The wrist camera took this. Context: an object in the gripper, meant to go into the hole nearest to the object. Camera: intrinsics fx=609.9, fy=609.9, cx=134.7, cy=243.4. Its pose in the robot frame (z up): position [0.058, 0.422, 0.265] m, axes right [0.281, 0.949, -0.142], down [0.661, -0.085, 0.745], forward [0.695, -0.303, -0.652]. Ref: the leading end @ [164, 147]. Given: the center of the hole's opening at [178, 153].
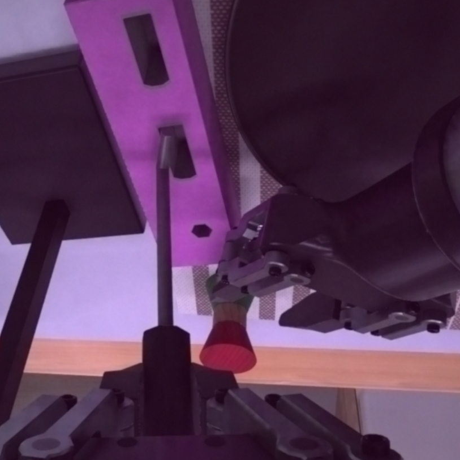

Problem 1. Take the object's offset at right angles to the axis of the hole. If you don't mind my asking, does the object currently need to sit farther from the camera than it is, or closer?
farther

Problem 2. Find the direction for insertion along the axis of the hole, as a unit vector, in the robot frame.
[0.00, 0.00, -1.00]

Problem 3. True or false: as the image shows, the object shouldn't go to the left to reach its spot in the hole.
True

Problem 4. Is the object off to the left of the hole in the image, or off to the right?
It's off to the left.

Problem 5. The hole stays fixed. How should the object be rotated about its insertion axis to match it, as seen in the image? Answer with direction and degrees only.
counterclockwise 21 degrees

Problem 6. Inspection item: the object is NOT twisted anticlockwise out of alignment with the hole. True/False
True

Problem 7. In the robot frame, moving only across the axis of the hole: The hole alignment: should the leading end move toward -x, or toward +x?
+x

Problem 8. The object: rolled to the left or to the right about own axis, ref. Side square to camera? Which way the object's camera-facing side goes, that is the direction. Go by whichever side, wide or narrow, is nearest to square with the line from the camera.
Right

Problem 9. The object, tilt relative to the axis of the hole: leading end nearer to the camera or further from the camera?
Nearer

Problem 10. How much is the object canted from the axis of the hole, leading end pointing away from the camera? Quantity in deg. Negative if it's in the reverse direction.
-6

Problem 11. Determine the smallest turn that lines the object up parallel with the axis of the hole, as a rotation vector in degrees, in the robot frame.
[5, -8, 0]

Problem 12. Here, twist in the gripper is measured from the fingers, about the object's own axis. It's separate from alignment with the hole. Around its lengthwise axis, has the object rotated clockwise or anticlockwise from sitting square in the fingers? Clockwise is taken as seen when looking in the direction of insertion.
Clockwise

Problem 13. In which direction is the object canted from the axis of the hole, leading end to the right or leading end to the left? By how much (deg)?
8° left

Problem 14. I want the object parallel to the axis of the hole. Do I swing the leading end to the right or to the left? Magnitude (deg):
8° right
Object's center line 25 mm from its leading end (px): [165, 189]
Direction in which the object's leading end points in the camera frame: [0.01, -0.82, 0.57]
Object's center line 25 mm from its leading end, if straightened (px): [158, 184]
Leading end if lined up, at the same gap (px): [176, 161]
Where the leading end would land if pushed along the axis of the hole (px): [166, 139]
